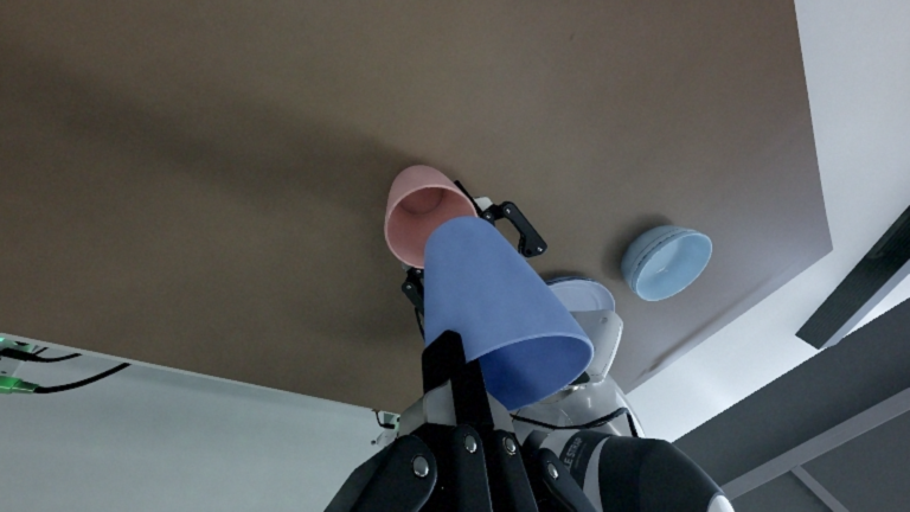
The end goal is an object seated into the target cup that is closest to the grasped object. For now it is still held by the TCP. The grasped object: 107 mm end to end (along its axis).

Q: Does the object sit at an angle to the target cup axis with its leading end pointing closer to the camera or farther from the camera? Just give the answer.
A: closer
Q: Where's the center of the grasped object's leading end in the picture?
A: (461, 245)
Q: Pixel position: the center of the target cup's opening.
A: (432, 230)
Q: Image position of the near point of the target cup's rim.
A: (415, 190)
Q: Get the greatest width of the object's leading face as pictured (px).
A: 73 px
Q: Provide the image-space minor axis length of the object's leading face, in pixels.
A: 54 px
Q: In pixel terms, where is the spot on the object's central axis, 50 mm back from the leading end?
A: (480, 295)
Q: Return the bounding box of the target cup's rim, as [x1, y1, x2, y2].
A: [387, 187, 474, 267]
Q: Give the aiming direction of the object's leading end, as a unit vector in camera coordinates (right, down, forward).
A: [-0.23, -0.65, 0.72]
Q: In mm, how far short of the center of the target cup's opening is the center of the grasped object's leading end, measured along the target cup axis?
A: 31.6 mm
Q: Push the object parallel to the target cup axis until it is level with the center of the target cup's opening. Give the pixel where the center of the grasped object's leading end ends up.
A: (451, 226)
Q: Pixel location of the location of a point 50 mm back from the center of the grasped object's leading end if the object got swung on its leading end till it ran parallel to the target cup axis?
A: (480, 286)
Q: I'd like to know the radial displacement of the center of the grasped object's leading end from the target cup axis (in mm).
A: 16.5 mm
